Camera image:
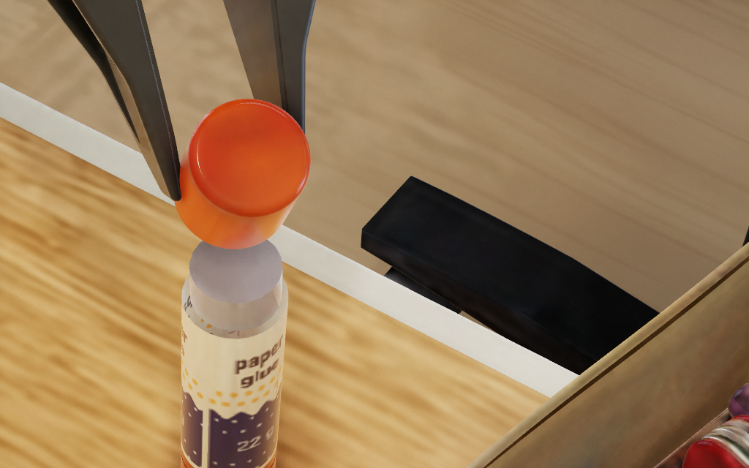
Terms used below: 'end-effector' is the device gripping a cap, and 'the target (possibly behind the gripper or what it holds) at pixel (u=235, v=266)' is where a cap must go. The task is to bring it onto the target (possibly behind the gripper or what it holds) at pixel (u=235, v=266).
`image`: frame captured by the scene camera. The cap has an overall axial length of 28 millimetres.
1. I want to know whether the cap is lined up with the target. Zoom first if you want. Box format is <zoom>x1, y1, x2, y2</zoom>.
<zoom>20, 0, 380, 360</zoom>
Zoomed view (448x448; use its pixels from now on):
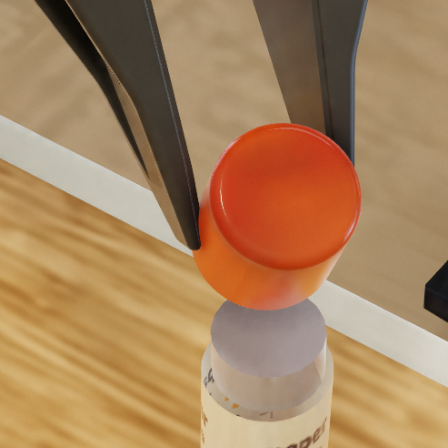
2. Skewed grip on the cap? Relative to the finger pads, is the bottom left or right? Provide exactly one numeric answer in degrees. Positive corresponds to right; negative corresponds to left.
1
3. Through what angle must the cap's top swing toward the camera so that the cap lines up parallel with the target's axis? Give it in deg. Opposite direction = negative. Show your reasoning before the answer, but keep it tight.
If it were straight, the cap would be seen about 40° from end-on
It's seen about 18° from end-on
Its top leans 40 - 18 = 22° toward the camera, so its bottom points away from the camera
So: -22
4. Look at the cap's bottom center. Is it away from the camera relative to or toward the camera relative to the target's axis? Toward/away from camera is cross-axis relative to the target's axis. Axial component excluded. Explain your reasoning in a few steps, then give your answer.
Bottom at [264, 239], target at [268, 331]
Gap along the axis ≈ 24.8 mm
Pushed straight on, it lands at [263, 323]
Its miss has a component of 8.1 px away from the camera
Scale that way ≈ 4.19 px/mm
Offset = 8.1 / 4.19 = 1.9 mm
So: away
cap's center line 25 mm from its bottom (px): [282, 197]
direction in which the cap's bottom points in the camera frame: [-0.19, 0.26, 0.95]
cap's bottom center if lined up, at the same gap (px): [269, 247]
